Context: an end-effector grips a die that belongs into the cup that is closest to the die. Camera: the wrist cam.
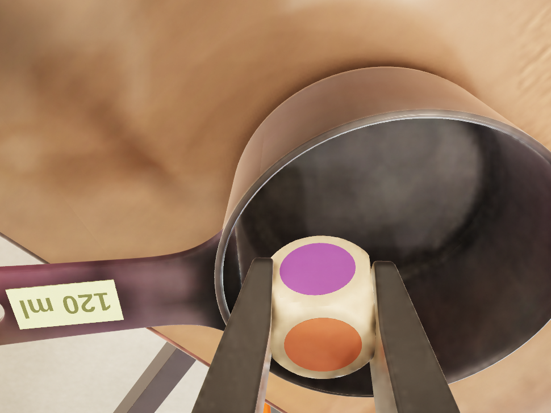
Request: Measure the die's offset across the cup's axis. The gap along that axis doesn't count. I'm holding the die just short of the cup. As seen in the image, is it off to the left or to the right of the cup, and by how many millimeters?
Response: To the left, 16.8 mm
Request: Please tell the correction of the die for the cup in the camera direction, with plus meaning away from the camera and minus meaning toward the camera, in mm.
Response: +8.9 mm
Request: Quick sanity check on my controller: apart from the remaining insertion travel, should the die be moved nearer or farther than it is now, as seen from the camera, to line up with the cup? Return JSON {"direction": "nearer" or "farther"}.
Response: {"direction": "farther"}
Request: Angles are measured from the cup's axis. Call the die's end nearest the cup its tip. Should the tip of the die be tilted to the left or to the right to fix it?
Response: The tip should be tilted to the left.
